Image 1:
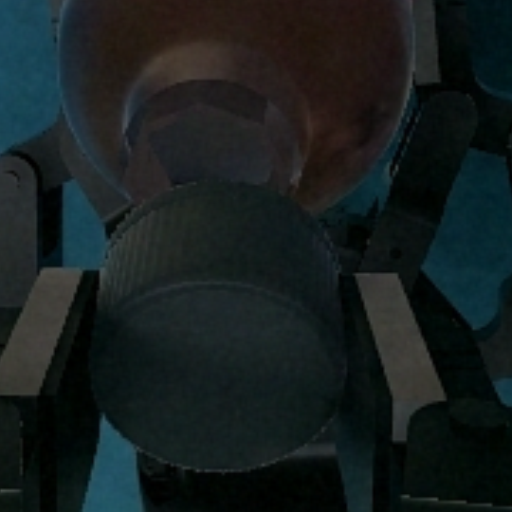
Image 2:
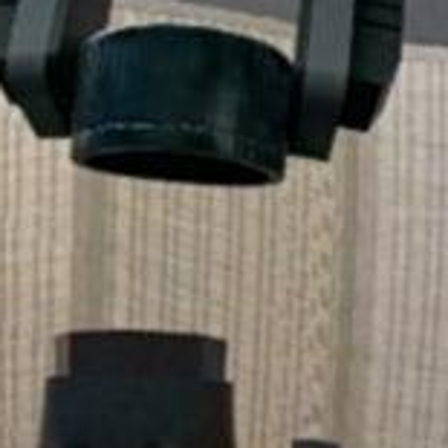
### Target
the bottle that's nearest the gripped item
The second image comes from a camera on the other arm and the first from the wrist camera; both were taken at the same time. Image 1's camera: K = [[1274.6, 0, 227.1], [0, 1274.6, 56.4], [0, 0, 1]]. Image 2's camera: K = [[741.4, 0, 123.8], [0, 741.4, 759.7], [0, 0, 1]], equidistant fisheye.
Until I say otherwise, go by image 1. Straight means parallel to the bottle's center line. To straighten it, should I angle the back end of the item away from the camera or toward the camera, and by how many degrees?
Toward the camera, 6 degrees
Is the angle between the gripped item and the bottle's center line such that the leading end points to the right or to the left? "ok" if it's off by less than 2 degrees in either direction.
left
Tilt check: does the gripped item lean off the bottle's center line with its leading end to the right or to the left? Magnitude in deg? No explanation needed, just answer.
5 degrees left
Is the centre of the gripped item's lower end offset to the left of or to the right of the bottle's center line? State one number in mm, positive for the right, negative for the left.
4.3
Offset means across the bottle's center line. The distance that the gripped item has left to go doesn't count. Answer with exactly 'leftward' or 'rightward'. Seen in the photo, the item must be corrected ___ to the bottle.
leftward
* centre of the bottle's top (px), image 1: [206, 180]
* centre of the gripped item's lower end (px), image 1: [220, 278]
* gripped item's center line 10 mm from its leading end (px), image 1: [218, 330]
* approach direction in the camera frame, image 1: [0.08, -0.35, 0.93]
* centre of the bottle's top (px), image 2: [141, 335]
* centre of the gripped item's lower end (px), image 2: [177, 169]
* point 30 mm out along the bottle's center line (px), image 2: [148, 143]
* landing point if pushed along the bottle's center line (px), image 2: [170, 336]
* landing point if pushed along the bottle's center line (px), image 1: [236, 186]
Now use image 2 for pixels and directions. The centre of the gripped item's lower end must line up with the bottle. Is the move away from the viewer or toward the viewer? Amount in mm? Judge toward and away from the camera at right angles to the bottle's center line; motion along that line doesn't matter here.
1.2 mm away
